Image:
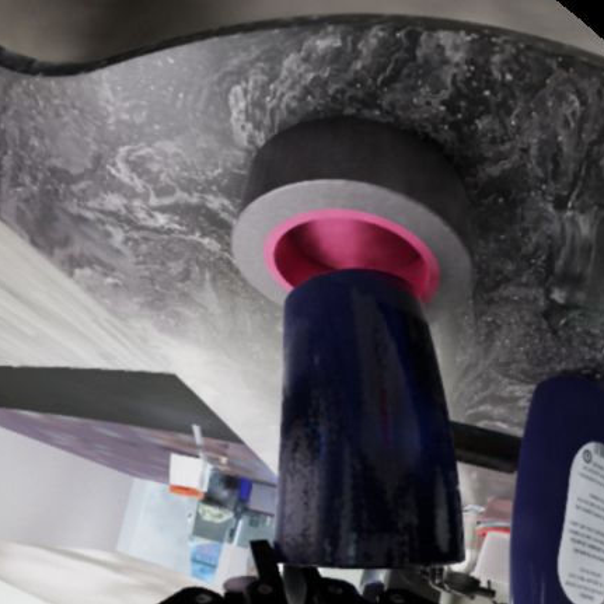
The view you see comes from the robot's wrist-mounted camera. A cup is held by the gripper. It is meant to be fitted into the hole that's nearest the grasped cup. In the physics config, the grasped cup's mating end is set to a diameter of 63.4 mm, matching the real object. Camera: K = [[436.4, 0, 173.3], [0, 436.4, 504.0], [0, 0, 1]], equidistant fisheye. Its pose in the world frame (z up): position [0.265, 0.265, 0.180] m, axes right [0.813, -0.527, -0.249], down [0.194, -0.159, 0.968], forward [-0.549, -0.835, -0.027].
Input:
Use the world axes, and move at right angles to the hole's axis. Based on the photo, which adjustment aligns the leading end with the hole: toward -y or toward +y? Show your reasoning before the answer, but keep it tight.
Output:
Move to the right ≈ -2.1 mm, along [0.96, -0.27, 0.00]
Move further from the camera ≈ -10.2 mm, along [-0.27, -0.96, 0.00]
y: -2.1 × -0.27 + -10.2 × -0.96 = 10.4 mm
Answer: +y

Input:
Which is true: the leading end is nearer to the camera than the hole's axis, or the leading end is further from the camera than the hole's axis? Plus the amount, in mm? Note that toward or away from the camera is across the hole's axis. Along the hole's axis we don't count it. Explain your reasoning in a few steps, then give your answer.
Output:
Leading end at (351, 303), hole at (350, 270)
Gap along the axis ≈ 9.9 mm
Pushed straight in, it lands at (354, 284)
Its miss has a component of 13.3 px further from the camera
Scale that way ≈ 1.31 px/mm
Offset = 13.3 / 1.31 = 10.2 mm
Answer: Further, 10.2 mm

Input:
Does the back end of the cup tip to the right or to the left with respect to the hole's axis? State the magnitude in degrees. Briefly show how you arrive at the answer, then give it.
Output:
Leading end at (351, 303)
50 mm back along its center line: (364, 414)
If it were straight, that would be at (335, 409)
The difference has a component of 29.6 px to the right
At about 2.5 px/mm, that's 29.6 / 2.5 = 11.8 mm
Its back end leans asin(11.8 / 50) = 14° that way, so its leading end points to the left
Answer: Right, 14 degrees

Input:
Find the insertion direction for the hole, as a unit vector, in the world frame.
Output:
[0.00, 0.00, -1.00]

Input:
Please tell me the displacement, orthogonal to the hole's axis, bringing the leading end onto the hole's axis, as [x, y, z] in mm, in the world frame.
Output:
[0.7, 10.4, 0.0]

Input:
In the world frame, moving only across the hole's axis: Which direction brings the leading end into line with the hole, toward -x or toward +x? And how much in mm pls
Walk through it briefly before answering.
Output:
Move to the right ≈ -2.1 mm, along [0.96, -0.27, 0.00]
Move further from the camera ≈ -10.2 mm, along [-0.27, -0.96, 0.00]
x: -2.1 × 0.96 + -10.2 × -0.27 = 0.7 mm
Answer: +x, 0.7 mm

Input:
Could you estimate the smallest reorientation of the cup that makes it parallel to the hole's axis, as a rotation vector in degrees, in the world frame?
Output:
[-6, -12, 0]
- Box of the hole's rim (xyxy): [273, 217, 429, 312]
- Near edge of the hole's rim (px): (355, 219)
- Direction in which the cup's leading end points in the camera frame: [0.01, -1.00, 0.05]
